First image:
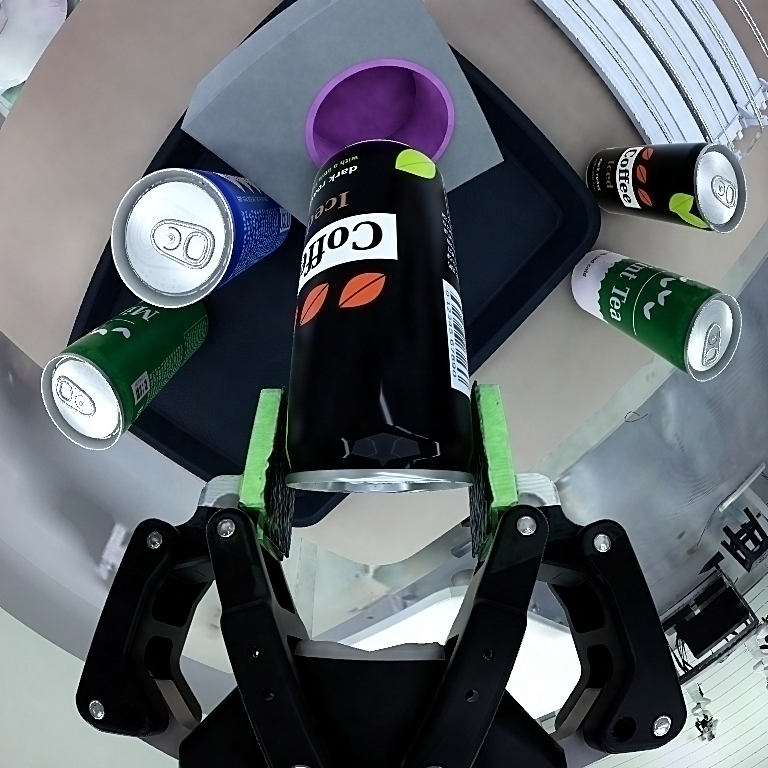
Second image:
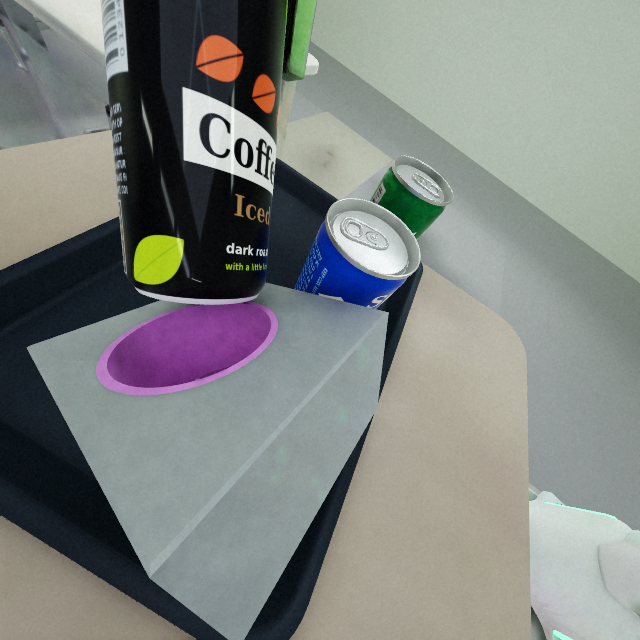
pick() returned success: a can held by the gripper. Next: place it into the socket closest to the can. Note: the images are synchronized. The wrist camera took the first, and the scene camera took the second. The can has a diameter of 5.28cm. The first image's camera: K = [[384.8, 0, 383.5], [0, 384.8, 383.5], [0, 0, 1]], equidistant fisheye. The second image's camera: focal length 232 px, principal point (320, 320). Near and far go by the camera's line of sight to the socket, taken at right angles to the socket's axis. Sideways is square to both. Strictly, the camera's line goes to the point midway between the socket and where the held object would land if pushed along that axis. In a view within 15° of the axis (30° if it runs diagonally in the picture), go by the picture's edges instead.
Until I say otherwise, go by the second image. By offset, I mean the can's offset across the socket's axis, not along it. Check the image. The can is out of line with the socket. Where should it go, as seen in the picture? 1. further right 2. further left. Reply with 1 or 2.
2

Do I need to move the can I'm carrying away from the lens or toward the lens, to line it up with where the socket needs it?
I need to move it toward the lens.

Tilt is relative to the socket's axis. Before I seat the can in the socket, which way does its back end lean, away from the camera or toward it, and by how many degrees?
Away from the camera, by 6 degrees.

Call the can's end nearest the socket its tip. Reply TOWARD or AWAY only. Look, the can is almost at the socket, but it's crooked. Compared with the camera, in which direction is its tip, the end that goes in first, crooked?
TOWARD

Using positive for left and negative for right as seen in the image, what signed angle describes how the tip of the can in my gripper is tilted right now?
16°
